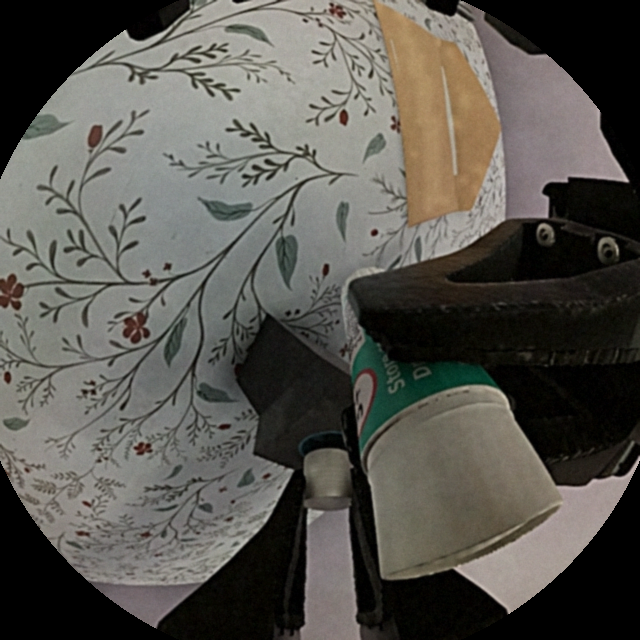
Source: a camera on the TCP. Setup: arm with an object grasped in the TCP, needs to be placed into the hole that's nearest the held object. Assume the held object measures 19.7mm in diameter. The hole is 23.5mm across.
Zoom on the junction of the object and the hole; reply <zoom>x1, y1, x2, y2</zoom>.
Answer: <zoom>280, 390, 410, 520</zoom>
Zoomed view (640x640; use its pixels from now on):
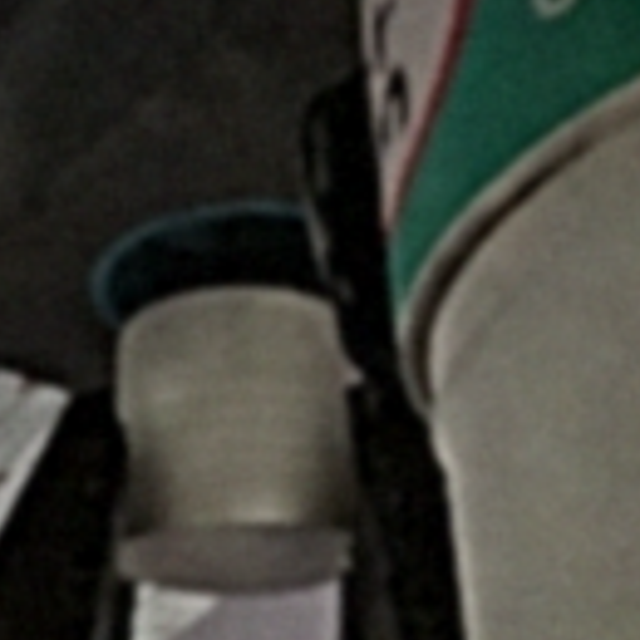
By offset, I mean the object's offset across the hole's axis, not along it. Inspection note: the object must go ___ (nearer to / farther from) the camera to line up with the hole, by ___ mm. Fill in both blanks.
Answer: Farther from, 1.8 mm
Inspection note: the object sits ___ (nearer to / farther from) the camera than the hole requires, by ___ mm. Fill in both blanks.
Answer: Nearer to, 1.8 mm
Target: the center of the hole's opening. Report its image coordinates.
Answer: (236, 287)
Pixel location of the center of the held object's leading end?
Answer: (238, 344)
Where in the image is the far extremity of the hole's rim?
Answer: (242, 349)
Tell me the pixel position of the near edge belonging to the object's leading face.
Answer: (232, 286)
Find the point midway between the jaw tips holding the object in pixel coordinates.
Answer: (234, 443)
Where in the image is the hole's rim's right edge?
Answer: (367, 272)
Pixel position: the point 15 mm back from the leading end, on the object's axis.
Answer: (241, 502)
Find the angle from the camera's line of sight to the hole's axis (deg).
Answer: 57.3
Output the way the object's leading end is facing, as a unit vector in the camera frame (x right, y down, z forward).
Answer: [0.01, -0.47, 0.88]
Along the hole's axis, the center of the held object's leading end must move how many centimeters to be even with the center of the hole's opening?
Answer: 0.71 cm
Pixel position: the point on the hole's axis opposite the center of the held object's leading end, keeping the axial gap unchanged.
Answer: (243, 353)
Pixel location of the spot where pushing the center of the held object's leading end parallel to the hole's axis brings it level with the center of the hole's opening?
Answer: (232, 277)
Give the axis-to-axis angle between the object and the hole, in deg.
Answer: 3.7
